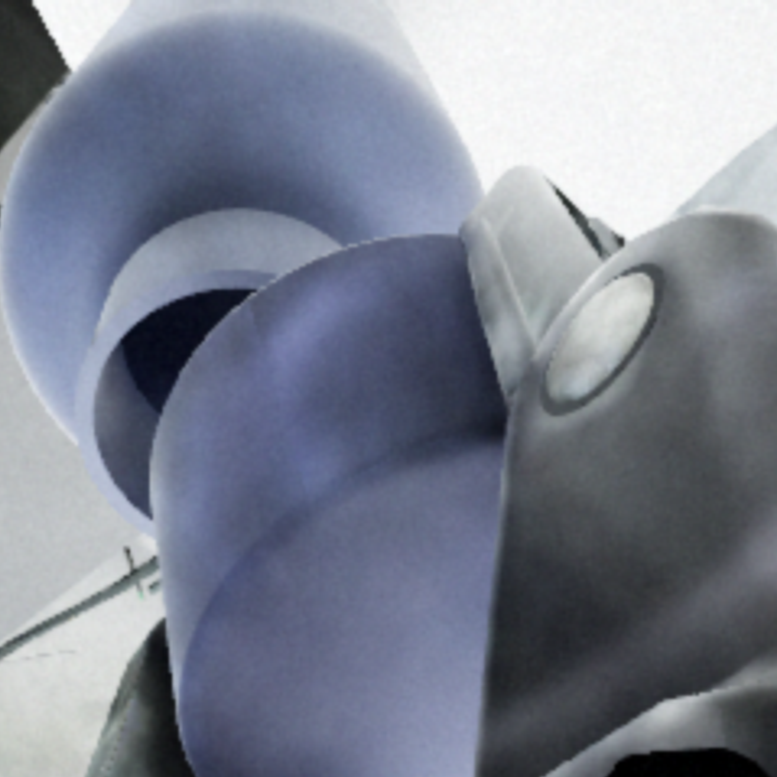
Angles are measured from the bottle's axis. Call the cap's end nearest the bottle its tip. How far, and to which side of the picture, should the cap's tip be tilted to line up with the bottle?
9° to the right

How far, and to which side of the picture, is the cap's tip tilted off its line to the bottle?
9° to the left

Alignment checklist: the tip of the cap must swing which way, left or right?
right

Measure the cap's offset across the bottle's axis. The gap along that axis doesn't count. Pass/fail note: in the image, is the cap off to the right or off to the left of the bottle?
Off to the right

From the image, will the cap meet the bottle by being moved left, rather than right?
Yes

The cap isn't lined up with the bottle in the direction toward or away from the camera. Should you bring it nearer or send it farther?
Farther

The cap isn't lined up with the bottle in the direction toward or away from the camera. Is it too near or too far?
Too near

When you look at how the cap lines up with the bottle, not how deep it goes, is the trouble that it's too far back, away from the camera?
No

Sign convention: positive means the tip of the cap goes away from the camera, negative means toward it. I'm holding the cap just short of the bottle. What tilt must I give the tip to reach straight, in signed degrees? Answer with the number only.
6

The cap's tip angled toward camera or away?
toward
